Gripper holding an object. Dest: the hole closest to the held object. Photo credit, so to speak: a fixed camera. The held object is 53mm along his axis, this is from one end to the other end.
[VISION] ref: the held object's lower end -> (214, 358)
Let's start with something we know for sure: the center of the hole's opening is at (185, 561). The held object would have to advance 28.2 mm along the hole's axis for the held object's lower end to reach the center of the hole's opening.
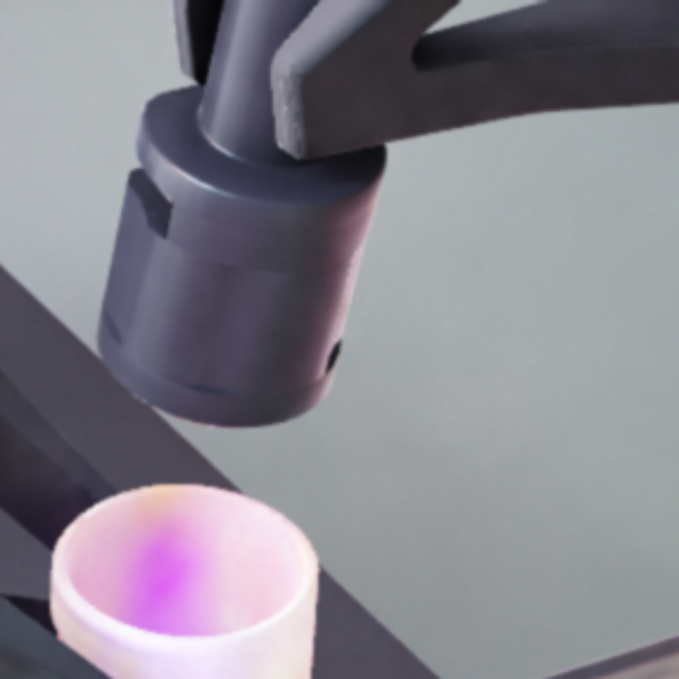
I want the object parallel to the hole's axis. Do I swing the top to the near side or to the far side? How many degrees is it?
Far side, 1.6 degrees
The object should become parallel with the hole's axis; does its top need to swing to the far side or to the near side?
Far side
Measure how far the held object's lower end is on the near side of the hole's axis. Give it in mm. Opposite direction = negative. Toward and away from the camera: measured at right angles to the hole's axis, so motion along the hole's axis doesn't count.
-1.2
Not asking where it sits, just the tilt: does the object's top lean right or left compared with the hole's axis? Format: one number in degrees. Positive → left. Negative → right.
-7.7
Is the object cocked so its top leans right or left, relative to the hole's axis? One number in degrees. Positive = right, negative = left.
7.7
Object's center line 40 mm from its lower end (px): (280, 62)
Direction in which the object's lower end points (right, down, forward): [-0.16, 0.73, 0.66]
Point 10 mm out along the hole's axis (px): (189, 493)
